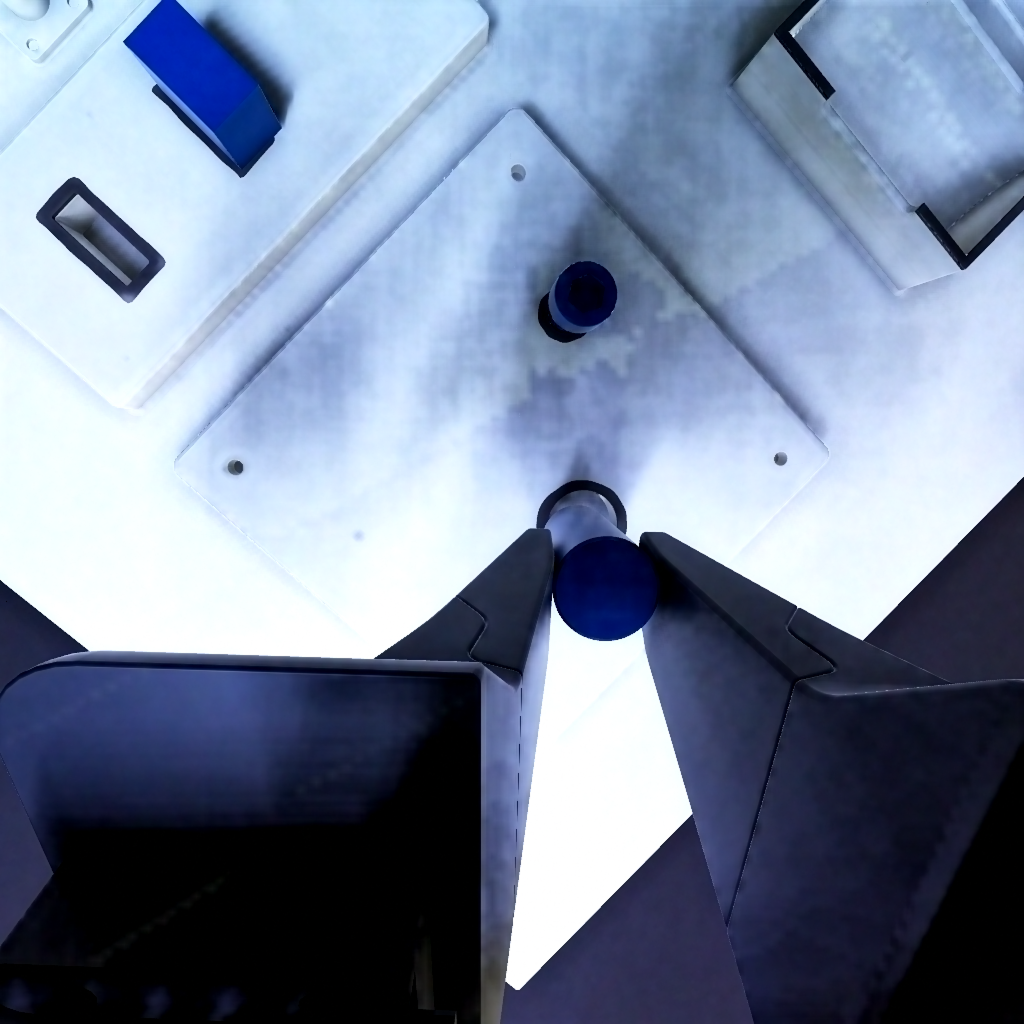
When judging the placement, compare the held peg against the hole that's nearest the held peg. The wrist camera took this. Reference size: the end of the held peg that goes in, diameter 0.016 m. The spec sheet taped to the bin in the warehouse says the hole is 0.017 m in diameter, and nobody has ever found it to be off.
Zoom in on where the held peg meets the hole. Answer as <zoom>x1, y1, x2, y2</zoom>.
<zoom>520, 430, 740, 650</zoom>
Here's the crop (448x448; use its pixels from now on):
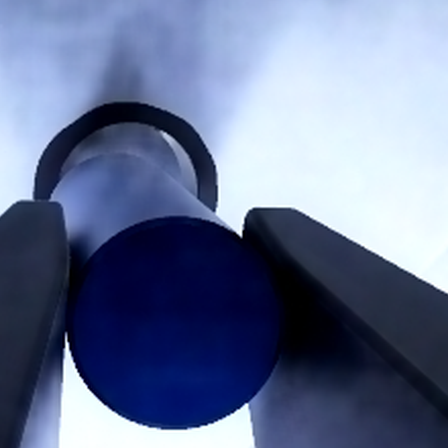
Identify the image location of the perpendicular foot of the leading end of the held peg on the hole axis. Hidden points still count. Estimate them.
(138,201)
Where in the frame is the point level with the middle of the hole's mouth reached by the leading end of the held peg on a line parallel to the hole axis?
(106,216)
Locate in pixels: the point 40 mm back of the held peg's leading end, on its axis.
(157,296)
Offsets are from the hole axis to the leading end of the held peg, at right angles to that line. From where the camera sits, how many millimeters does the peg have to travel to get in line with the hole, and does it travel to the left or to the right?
2.5 mm, to the right
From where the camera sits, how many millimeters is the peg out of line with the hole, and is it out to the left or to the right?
2.5 mm, to the left
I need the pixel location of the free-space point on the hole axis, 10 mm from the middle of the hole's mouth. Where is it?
(148,208)
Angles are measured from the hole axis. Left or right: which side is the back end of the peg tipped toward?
Left
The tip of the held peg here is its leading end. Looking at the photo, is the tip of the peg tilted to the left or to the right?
To the right.
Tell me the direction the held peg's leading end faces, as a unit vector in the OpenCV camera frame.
[0.02, -0.10, 0.99]
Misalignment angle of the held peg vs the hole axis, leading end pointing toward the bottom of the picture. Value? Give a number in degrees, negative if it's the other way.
1
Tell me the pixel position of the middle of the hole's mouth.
(128,195)
